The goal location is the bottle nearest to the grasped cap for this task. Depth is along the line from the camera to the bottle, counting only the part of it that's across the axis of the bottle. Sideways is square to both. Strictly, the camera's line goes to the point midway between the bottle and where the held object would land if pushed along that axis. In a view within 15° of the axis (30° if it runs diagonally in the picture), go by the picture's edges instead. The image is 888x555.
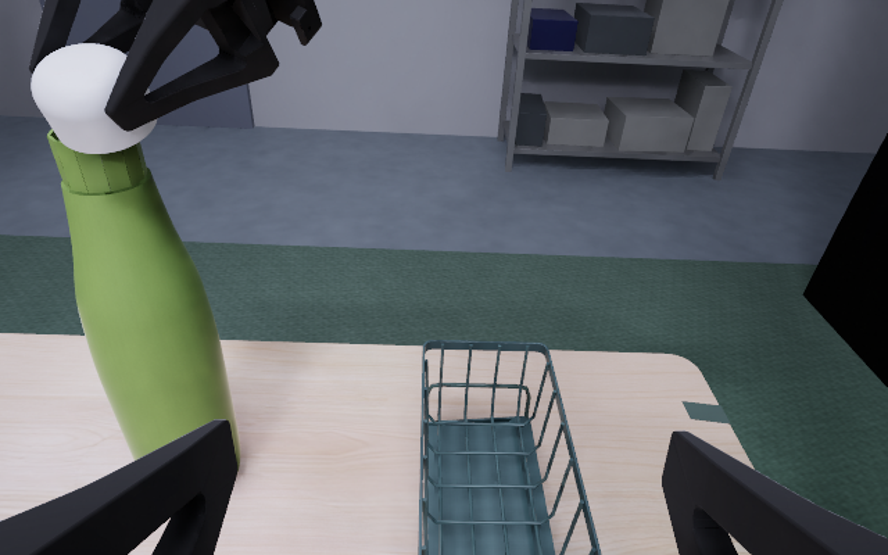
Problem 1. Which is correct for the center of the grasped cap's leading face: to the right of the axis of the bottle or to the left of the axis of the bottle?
Right

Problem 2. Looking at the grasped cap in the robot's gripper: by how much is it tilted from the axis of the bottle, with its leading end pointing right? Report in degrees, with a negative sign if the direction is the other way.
10

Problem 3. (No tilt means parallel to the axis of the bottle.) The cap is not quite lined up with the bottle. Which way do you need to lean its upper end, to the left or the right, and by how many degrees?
To the right, 10°

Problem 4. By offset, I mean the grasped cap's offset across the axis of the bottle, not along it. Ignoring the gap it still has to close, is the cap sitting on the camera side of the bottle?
Yes

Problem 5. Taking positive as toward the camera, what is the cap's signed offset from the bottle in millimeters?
+15 mm

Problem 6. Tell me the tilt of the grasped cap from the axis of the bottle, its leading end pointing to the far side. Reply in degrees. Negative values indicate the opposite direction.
20

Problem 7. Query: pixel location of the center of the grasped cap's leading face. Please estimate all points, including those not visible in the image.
(108, 120)

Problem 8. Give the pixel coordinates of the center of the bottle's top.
(92, 129)

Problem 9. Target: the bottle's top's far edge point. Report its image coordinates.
(89, 118)

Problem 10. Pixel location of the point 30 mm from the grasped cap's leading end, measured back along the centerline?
(77, 64)

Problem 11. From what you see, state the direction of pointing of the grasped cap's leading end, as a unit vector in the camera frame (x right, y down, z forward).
[-0.07, 0.55, 0.83]

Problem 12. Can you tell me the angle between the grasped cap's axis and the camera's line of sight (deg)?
53 deg

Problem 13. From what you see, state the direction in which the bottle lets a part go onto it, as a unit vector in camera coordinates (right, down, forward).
[-0.05, 0.83, 0.56]

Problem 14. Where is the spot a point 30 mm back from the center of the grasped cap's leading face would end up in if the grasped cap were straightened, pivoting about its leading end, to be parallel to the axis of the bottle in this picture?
(88, 52)

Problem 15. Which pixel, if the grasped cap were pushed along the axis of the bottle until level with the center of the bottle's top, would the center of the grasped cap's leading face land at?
(113, 138)

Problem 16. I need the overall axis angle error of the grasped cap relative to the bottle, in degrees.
23 deg
